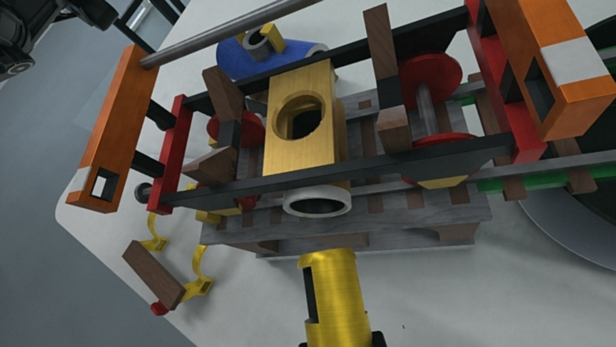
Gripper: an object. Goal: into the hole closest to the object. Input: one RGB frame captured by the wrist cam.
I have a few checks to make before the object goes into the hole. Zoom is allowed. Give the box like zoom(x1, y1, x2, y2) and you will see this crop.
zoom(230, 147, 430, 347)
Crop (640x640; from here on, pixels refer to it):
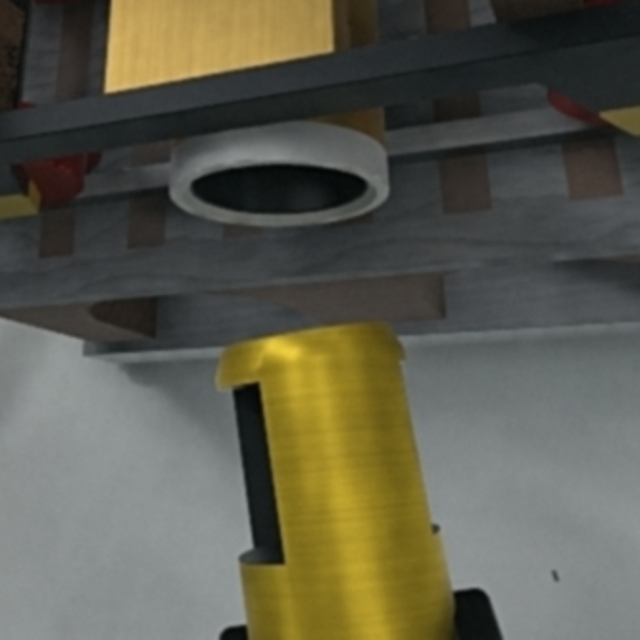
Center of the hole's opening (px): (278, 194)
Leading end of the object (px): (305, 336)
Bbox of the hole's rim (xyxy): [185, 164, 371, 219]
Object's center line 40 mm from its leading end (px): (348, 602)
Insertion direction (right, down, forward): [-0.01, -0.91, 0.40]
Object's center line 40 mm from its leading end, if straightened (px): (313, 608)
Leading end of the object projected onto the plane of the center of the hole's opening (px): (300, 185)
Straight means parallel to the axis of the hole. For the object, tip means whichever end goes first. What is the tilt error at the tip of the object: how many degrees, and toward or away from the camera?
4° toward the camera
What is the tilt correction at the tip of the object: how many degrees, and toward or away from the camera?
4° away from the camera
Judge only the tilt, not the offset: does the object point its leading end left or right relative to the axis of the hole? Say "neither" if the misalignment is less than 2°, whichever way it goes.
Left
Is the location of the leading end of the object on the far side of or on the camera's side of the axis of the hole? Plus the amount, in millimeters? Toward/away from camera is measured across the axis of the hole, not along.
Camera's side, 5 mm
